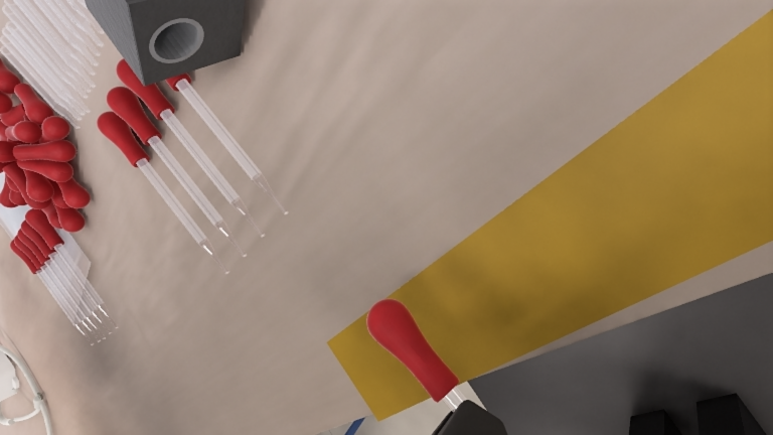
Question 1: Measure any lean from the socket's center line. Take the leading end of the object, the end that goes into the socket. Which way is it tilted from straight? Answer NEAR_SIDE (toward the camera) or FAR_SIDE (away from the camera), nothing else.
FAR_SIDE
